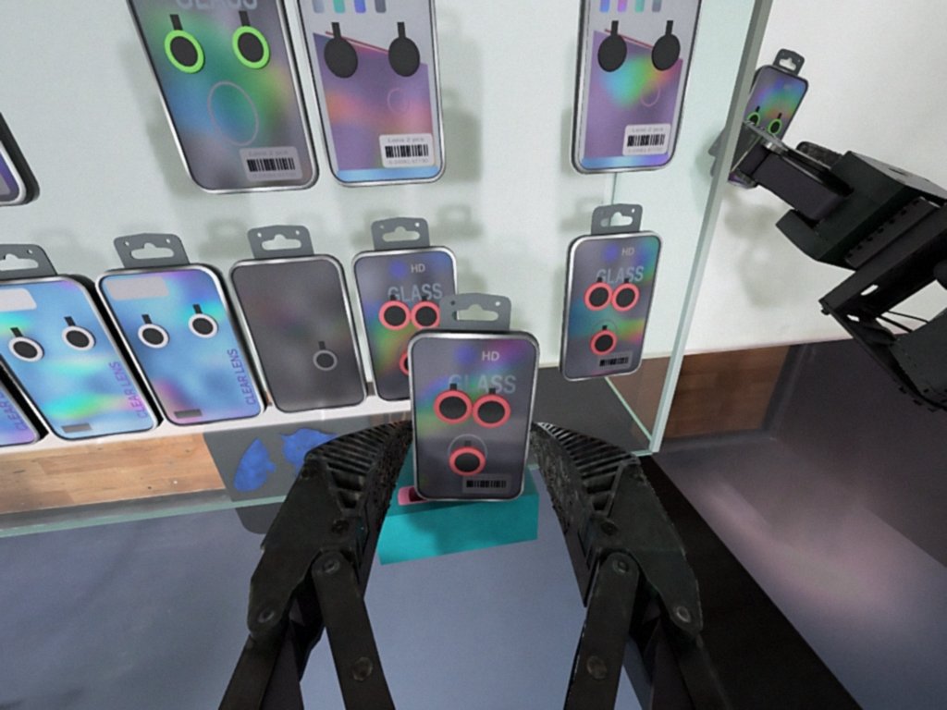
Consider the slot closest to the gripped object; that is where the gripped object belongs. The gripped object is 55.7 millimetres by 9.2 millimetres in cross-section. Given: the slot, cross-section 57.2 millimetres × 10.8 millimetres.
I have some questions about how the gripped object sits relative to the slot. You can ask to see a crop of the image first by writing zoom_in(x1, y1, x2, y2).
zoom_in(320, 190, 700, 570)
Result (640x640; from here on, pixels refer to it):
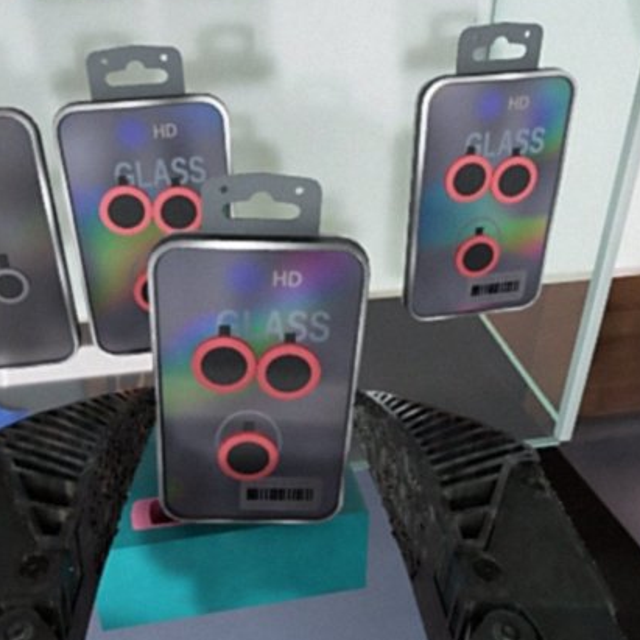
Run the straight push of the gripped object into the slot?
Not yet. Swing the gripped object's rear end 5° left, pivoting on its leading end. Turn it 7° counterclockwise, as seen from its rear end. Move the gripped object 4.0 mm left and 11.1 mm farther from the camera. Then guide it straight in.
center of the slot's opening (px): (237, 500)
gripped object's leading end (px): (250, 514)
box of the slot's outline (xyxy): [149, 477, 322, 524]
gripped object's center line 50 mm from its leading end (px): (255, 380)
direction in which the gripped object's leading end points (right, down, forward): [-0.03, 0.90, 0.43]
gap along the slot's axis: 5.4 mm
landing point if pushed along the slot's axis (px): (251, 526)
